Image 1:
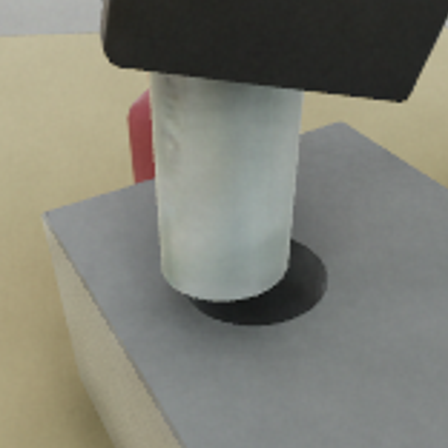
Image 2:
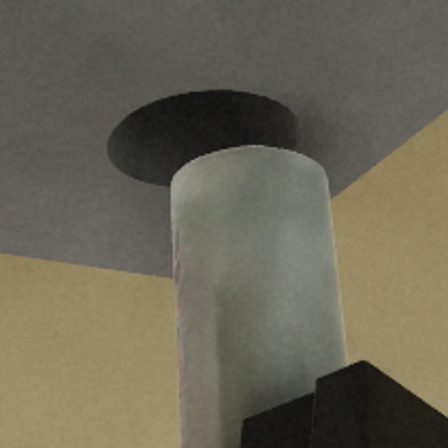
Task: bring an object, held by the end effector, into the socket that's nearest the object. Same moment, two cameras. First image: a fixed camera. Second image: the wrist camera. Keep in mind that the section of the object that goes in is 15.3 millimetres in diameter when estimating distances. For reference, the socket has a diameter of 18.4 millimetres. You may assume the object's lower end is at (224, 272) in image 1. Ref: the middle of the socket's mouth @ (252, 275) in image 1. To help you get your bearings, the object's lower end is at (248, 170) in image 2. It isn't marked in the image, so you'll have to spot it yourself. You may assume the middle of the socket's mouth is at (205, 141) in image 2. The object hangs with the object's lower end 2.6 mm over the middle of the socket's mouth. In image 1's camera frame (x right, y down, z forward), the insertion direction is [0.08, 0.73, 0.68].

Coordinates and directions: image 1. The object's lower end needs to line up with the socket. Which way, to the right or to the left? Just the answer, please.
Right
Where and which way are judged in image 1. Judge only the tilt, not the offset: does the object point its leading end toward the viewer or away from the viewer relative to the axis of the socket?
Toward
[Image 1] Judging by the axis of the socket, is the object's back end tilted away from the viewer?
Yes
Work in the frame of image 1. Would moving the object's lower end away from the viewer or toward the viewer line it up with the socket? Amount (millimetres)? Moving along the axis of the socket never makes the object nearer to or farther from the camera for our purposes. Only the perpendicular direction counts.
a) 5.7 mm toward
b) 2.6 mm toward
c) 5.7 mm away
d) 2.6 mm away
d
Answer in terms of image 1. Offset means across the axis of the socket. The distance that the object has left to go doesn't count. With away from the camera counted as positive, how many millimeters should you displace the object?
2.6 mm
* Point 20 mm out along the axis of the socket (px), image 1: (256, 127)
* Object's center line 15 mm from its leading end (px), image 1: (224, 158)
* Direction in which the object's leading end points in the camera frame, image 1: [0.07, 0.76, 0.65]
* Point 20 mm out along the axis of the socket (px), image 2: (223, 335)
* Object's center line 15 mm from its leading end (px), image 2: (257, 315)
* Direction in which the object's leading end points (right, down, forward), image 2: [-0.13, -0.84, 0.53]
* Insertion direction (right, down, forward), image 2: [-0.18, -0.83, 0.53]
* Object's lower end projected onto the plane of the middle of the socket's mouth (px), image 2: (246, 147)
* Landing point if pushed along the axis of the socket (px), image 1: (224, 288)
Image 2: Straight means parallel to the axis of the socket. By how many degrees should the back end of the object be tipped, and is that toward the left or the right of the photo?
2.6°, toward the right.
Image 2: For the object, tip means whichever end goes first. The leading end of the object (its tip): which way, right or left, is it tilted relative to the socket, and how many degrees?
Right, 2.6°
